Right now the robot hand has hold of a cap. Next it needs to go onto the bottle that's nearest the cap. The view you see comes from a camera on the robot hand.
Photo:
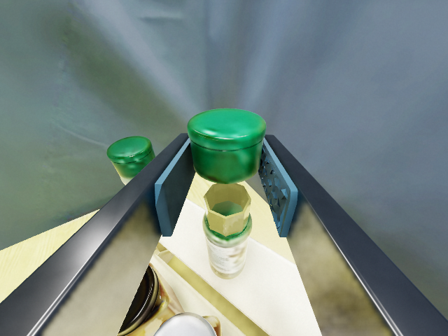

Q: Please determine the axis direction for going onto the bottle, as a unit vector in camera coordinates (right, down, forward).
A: [0.02, 0.75, 0.66]

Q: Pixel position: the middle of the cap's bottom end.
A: (226, 162)

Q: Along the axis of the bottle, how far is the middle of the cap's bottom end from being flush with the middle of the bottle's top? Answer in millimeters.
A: 24.4 mm

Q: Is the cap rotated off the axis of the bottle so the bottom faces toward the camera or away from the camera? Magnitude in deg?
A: Toward, 4°

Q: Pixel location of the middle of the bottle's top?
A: (227, 197)

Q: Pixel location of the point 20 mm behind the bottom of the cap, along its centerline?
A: (226, 126)

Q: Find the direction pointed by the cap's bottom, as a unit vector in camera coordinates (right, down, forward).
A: [0.01, 0.79, 0.61]

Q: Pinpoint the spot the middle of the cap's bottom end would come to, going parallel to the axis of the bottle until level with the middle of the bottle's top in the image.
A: (226, 192)

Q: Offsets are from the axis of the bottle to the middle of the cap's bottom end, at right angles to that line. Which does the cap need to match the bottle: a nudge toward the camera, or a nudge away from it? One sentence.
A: It needs a nudge toward the camera.

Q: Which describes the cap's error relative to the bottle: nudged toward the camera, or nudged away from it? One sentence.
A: It's nudged away from the camera.

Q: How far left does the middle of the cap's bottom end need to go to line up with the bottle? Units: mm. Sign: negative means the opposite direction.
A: -0.2
